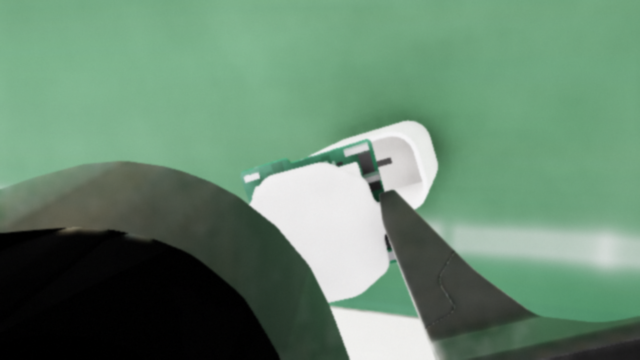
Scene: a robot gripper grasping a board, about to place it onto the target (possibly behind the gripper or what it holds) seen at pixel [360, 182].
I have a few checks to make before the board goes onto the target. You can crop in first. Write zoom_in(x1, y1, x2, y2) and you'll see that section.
zoom_in(170, 30, 500, 360)
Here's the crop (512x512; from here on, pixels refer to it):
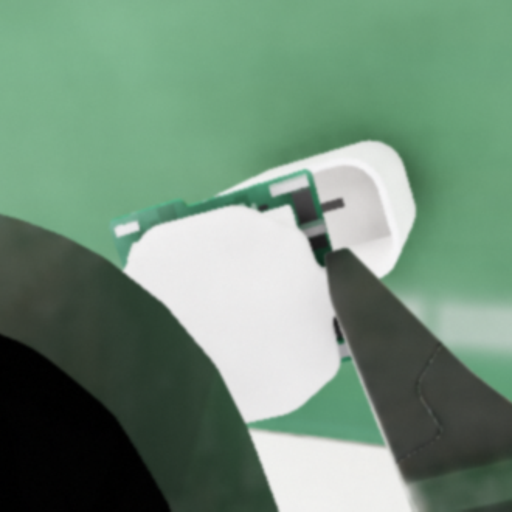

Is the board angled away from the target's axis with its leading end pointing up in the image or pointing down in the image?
Up

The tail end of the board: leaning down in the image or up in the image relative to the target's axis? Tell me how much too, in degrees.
Down, 6.5°

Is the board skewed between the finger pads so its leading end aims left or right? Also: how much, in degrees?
Left, 1.1°

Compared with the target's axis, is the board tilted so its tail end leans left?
No

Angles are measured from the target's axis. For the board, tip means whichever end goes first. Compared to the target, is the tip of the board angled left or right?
Left.

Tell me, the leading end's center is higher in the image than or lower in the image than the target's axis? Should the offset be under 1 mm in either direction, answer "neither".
Lower
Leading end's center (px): (238, 295)
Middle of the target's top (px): (296, 236)
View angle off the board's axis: 23.0°
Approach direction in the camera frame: [0.29, -0.19, 0.94]
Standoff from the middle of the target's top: 36.8 mm
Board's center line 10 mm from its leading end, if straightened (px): (221, 311)
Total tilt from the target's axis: 14.4°
